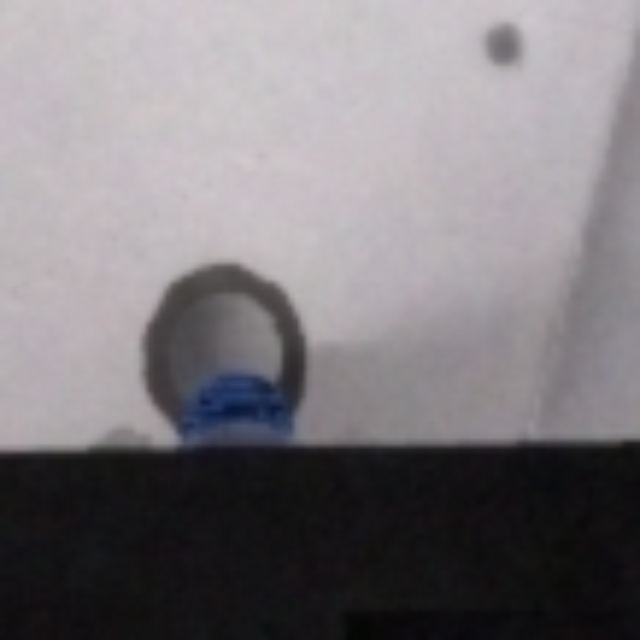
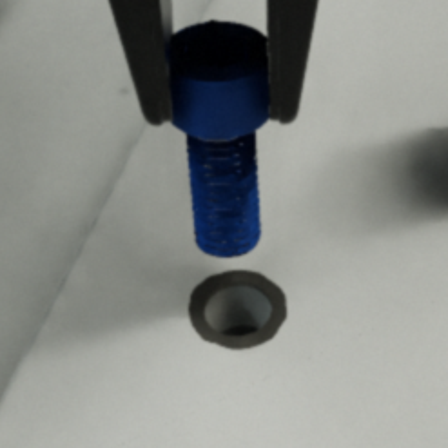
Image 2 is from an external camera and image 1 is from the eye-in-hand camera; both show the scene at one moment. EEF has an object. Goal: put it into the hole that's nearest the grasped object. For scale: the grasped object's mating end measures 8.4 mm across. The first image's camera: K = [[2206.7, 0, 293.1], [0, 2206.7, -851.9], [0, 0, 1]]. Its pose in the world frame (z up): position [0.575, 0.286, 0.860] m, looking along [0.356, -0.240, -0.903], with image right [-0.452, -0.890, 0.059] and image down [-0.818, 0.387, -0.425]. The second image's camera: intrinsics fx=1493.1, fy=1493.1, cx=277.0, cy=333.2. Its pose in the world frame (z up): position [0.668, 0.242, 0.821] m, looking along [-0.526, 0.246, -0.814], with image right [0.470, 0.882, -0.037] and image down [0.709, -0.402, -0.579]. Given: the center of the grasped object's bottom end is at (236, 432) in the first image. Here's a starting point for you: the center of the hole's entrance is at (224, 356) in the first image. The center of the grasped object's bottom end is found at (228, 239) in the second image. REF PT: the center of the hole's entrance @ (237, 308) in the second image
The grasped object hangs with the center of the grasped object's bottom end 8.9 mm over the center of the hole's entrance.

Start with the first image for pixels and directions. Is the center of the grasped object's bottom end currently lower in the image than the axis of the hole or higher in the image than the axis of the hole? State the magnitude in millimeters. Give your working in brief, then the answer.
Leading end at (236, 432), hole at (224, 356)
Gap along the axis ≈ 8.9 mm
Pushed straight in, it lands at (232, 421)
Its miss has a component of 64.8 px toward the bottom of the picture
Scale that way ≈ 14.83 px/mm
Offset = 64.8 / 14.83 = 4.4 mm
Final answer: 4.4 mm lower
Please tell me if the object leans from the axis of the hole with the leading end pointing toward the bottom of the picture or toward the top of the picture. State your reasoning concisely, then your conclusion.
Leading end at (236, 432)
10 mm back along its center line: (238, 478)
If it were straight, that would be at (241, 447)
The difference has a component of 31.6 px toward the bottom of the picture
At about 16.82 px/mm, that's 31.6 / 16.82 = 1.9 mm
Its rear end leans asin(1.9 / 10) = 11° that way, so its leading end points toward the top of the picture
Final answer: up
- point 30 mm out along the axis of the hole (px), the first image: (238, 388)
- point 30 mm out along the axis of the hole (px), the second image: (222, 151)
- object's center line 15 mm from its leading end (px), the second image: (223, 143)
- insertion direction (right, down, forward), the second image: [0.04, 0.58, 0.81]
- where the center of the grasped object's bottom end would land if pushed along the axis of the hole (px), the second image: (232, 281)
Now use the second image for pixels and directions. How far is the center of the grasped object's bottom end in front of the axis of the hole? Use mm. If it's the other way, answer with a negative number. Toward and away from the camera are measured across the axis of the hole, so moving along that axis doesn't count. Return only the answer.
-4.4
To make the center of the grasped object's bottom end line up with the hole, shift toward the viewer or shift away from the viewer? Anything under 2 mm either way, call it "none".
toward
